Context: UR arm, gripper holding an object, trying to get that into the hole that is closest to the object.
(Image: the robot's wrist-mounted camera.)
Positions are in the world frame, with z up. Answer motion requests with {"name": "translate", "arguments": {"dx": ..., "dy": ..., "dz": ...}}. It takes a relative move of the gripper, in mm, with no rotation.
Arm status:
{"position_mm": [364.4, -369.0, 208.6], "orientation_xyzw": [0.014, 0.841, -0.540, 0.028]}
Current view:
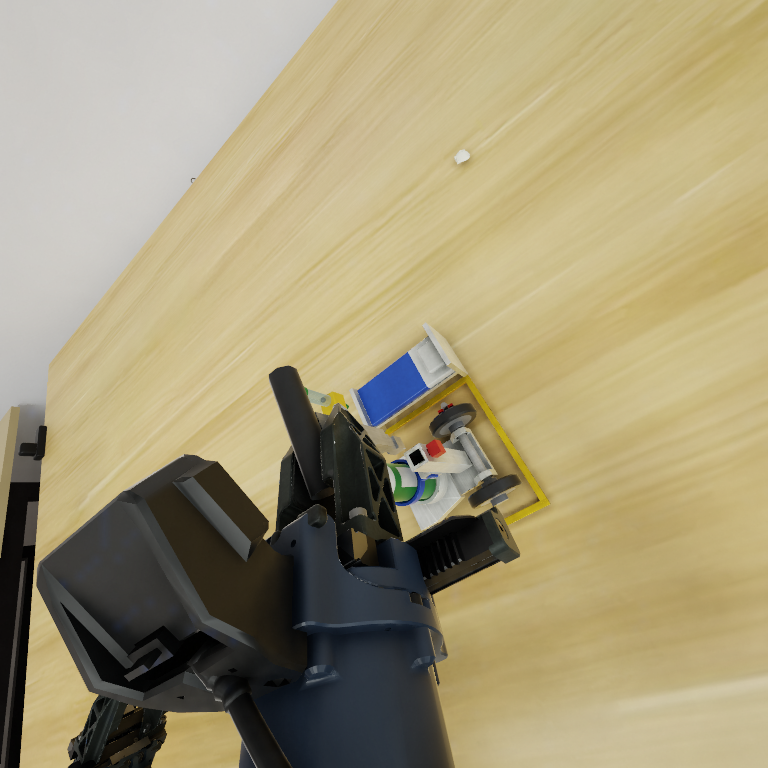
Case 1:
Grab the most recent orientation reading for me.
[0.014, 0.841, -0.540, 0.028]
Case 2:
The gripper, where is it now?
[364.4, -369.0, 208.6]
